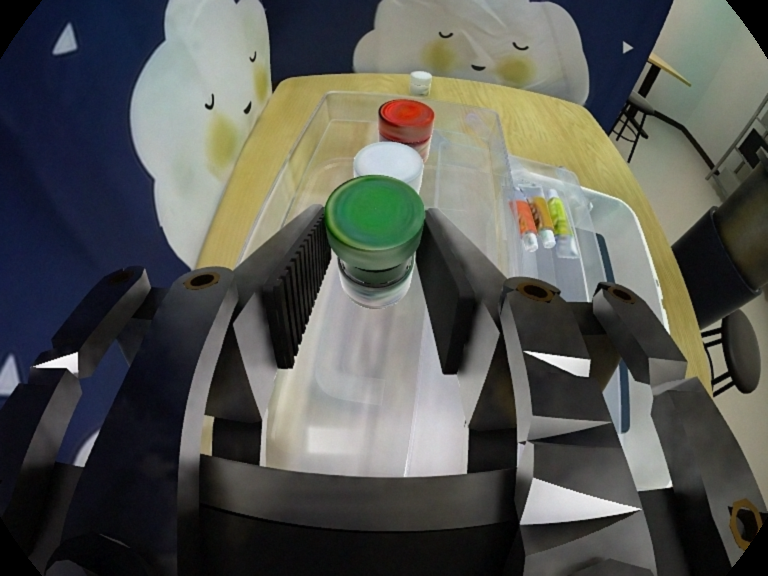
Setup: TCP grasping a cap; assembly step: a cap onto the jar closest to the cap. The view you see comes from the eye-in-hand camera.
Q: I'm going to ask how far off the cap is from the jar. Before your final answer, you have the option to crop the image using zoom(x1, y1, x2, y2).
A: zoom(310, 160, 480, 330)
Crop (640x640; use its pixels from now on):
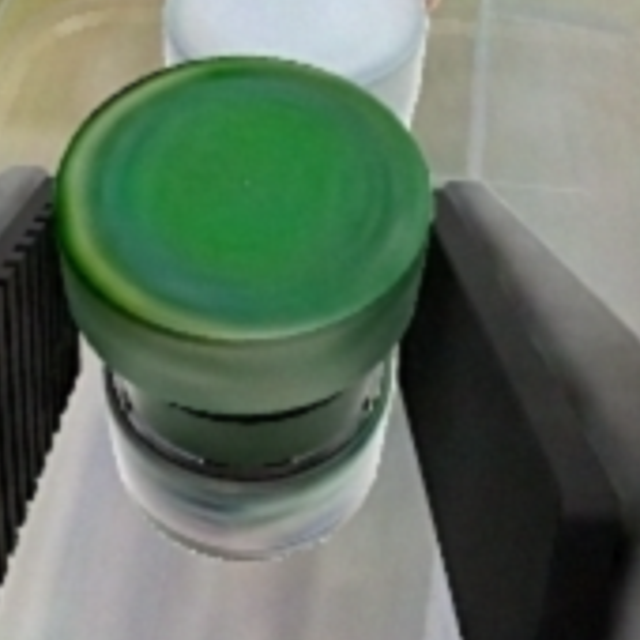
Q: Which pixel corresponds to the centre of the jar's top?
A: [247, 307]
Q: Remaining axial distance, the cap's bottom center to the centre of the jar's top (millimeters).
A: 11.1 mm
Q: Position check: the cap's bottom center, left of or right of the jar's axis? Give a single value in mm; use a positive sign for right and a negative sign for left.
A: -0.5
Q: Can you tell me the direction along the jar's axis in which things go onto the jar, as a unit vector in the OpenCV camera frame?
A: [-0.02, 0.45, 0.89]
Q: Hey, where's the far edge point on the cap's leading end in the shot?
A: [242, 133]
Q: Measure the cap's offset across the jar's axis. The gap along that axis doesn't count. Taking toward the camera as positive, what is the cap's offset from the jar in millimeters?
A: 2.7 mm
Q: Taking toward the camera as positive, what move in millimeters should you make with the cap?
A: -2.7 mm
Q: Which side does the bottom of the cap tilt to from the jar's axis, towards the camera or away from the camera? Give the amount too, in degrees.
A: 0 degrees
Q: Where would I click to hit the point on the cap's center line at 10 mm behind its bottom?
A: [243, 193]
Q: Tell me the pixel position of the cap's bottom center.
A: [242, 262]
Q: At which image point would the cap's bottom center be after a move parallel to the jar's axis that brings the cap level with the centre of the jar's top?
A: [242, 328]
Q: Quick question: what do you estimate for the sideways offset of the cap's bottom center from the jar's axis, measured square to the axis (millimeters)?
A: 2.7
